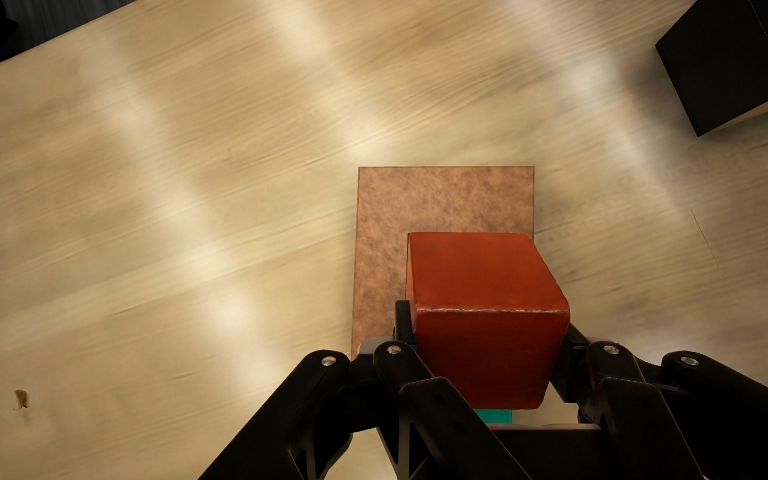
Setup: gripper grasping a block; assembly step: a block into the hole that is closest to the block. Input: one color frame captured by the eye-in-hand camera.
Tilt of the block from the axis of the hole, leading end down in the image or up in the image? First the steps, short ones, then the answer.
Leading end at x=461, y=278
50 mm back along its center line: x=484, y=365
If it were straight, that would be at x=468, y=282
The difference has a component of 86.7 px down in the image
At about 2.98 px/mm, that's 86.7 / 2.98 = 29.1 mm
Its rear end leans asin(29.1 / 50) = 36° that way, so its leading end points up in the image
Final answer: up

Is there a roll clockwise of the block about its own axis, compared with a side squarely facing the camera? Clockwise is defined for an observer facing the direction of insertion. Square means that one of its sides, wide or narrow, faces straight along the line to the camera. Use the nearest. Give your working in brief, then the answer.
Across its leading end, its midline runs from x=406, y=277 to x=517, y=279
Square to the camera, that would run from x=408, y=291 to x=517, y=265
So it's rolled about 18° clockwise
Final answer: yes

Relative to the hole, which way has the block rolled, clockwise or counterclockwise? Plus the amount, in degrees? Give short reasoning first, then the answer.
Across its leading end, its midline runs from x=406, y=277 to x=517, y=279
Matched to the hole, that would run from x=406, y=278 to x=517, y=278
So it's rolled about 1° clockwise
Final answer: clockwise, 1°

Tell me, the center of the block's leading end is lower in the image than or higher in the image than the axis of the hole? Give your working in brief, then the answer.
Leading end at x=461, y=278, hole at x=451, y=279
Gap along the axis ≈ 41.6 mm
Pushed straight in, it lands at x=458, y=276
Its miss has a component of 2.4 px up in the image
Scale that way ≈ 1.79 px/mm
Offset = 2.4 / 1.79 = 1.3 mm
Final answer: higher

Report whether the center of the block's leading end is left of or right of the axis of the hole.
right

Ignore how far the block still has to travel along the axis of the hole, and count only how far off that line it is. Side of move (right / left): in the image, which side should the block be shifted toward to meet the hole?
Left

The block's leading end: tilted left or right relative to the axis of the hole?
left

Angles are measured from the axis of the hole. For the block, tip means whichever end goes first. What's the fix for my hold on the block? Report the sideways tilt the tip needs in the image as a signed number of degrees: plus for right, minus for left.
6°

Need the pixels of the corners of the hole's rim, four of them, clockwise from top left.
x=407, y=232, x=499, y=234, x=498, y=327, x=404, y=322

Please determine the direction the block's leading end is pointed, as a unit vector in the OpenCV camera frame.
[0.01, -0.52, 0.85]

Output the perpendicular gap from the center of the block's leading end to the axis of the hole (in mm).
4.0 mm
